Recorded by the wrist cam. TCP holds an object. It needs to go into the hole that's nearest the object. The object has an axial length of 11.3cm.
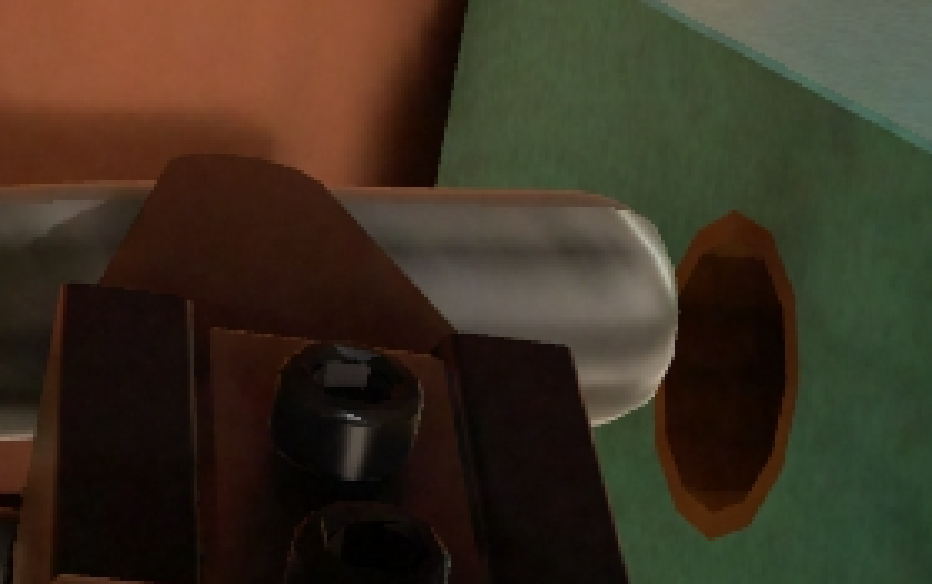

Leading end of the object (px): [645, 310]
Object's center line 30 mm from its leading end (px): [102, 304]
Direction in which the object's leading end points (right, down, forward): [0.92, 0.04, 0.39]
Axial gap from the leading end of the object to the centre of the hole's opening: 0.0071 m
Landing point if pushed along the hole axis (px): [763, 320]
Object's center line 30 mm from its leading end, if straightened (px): [100, 267]
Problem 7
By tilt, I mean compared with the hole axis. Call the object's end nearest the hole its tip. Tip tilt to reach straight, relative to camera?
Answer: 2° toward the camera.
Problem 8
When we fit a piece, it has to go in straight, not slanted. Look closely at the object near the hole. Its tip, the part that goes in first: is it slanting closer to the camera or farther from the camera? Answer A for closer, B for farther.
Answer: B
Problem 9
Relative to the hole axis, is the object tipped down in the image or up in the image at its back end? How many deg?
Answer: Down, 3°
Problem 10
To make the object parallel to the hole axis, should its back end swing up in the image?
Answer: Yes
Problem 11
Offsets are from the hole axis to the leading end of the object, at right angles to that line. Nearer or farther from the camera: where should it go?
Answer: farther
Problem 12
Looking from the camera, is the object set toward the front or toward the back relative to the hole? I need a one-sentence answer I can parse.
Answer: It is set toward the front.
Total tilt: 4°
